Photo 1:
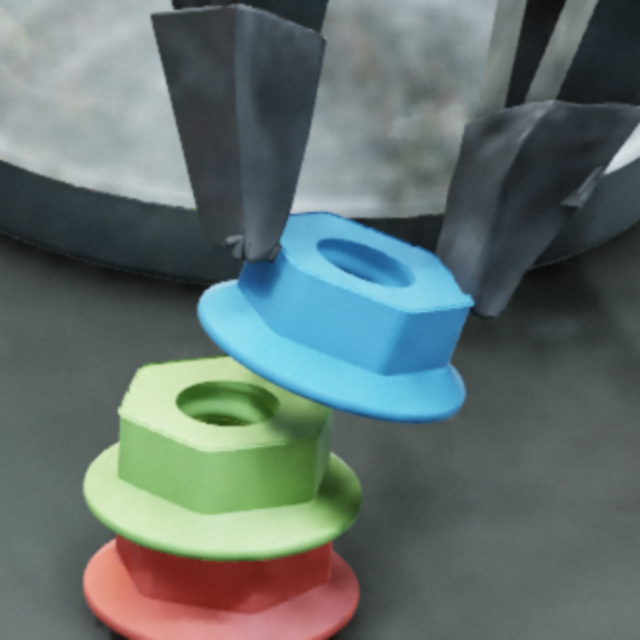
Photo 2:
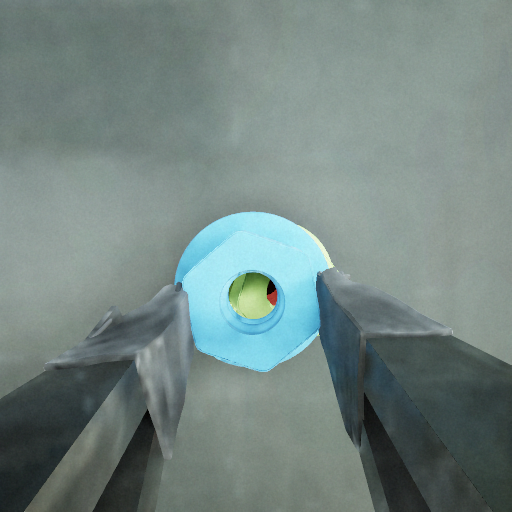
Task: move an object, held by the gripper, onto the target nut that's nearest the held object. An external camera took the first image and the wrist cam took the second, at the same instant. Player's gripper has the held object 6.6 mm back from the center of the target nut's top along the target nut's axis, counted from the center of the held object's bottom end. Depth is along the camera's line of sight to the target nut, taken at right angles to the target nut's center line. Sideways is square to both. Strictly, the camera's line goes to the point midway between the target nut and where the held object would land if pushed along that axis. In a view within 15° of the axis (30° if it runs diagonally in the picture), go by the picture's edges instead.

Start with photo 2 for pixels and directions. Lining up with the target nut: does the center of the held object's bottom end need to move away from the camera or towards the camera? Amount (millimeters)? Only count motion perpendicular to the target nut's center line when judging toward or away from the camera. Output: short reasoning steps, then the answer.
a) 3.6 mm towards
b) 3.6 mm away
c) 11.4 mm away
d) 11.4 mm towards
Photo 2: leading end at (253, 290), target nut at (292, 292)
Photo 1: leading end at (329, 357), target nut at (227, 400)
Let g be the gap along the axis, d the offset away from photo 2's camera, and s the offset downward in photo 2
s ≈ 3.4 mm
In photo 2 it looks -8.0 mm out along the axis: 0.4 g + 0.92 d - 0.04 s = -8.0
In photo 1 it looks 5.9 mm out along the axis: 0.9 g + 0.13 d + 0.42 s = 5.9
Solving: g = 6.6 mm, d = -11.4 mm
So: c
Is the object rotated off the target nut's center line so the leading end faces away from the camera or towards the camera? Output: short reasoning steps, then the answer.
Leading end at (253, 290)
10 mm back along its center line: (252, 299)
If it were straight, that would be at (267, 297)
The difference has a component of 11.9 px towards the camera
At about 4.75 px/mm, that's 11.9 / 4.75 = 2.5 mm
Its tail end leans asin(2.5 / 10) = 14° that way, so its leading end points away from the camera
So: Away
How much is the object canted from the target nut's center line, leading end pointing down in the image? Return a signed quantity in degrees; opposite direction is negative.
-9
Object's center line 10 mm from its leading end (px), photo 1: (357, 284)
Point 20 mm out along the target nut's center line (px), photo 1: (235, 251)
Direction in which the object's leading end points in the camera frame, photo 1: [-0.35, 0.89, 0.31]
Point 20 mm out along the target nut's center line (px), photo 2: (328, 309)
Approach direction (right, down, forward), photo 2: [-0.29, -0.09, 0.95]
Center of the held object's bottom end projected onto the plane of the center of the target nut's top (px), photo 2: (245, 285)
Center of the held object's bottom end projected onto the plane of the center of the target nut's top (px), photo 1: (326, 406)
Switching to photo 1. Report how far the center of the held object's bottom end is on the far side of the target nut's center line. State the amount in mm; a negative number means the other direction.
-0.1
